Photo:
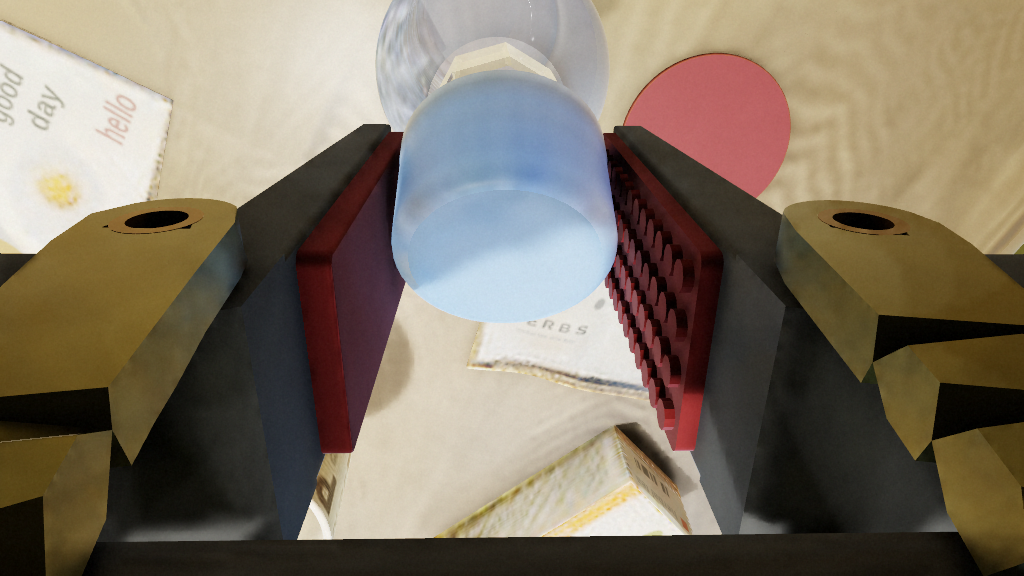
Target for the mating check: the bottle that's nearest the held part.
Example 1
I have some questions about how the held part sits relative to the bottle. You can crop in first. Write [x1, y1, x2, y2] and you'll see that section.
[310, 10, 630, 330]
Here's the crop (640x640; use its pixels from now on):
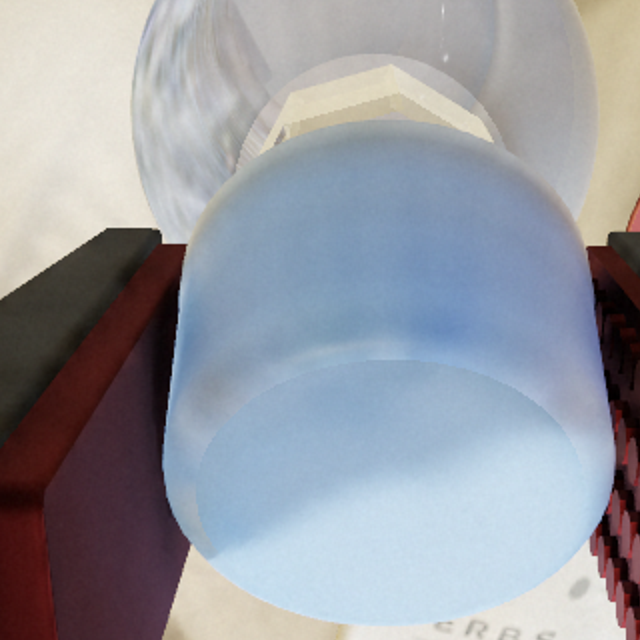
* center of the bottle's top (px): [379, 248]
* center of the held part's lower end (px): [386, 293]
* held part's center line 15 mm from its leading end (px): [389, 426]
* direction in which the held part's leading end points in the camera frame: [-0.02, -0.77, 0.64]
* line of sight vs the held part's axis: 38.9°
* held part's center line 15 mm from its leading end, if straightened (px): [393, 355]
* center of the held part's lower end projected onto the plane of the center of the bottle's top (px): [381, 244]
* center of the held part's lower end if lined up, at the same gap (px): [384, 297]

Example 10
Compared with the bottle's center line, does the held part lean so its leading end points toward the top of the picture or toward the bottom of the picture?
up

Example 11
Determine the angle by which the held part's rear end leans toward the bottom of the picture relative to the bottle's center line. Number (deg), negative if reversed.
+22.5

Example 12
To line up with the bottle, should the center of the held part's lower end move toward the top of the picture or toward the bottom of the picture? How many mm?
0.3 mm down
